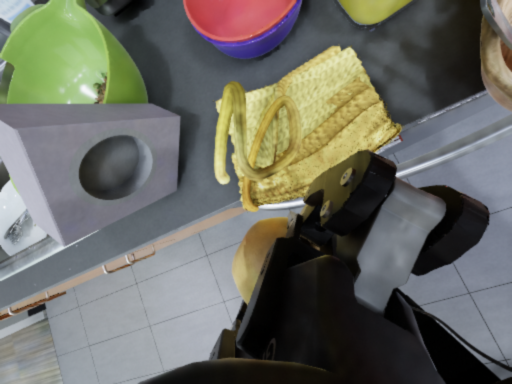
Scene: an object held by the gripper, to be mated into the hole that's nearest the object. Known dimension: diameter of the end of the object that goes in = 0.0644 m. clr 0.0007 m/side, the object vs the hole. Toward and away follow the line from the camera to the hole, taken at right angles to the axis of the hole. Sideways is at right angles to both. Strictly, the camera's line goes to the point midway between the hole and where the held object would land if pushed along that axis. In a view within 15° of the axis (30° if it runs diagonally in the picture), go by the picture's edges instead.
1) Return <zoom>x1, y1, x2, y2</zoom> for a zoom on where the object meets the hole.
<zoom>10, 70, 310, 370</zoom>
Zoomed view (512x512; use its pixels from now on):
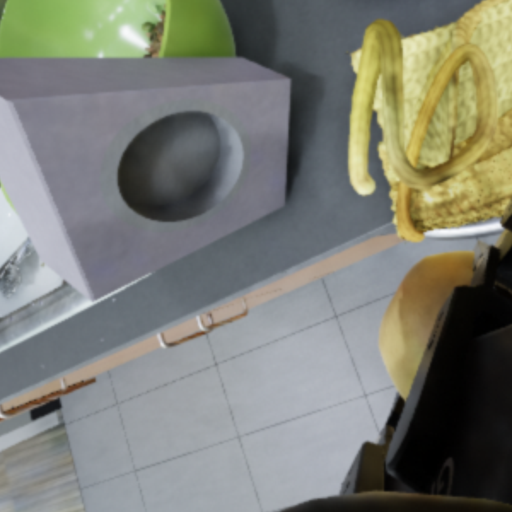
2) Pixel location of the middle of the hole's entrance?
x=190, y=169
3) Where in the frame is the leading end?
x=394, y=295
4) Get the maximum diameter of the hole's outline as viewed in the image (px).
132
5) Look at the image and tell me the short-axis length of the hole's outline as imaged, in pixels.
103
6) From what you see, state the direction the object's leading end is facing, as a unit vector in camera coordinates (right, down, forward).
[-0.89, -0.45, 0.09]
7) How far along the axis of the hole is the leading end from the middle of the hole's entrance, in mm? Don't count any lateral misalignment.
134 mm
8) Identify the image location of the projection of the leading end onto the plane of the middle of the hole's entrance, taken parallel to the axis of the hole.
x=181, y=170
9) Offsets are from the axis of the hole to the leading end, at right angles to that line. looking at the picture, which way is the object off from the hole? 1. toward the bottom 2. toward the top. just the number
1
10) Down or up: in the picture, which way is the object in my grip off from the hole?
down
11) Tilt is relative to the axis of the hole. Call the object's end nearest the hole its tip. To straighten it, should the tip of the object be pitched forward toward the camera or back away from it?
The tip should be pitched back away from the camera.
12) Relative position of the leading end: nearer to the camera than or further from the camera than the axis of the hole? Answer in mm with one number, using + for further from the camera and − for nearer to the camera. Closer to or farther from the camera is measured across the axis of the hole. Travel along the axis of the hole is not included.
-4
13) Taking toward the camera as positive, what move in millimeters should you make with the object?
-4 mm
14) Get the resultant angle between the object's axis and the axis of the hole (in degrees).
8.2
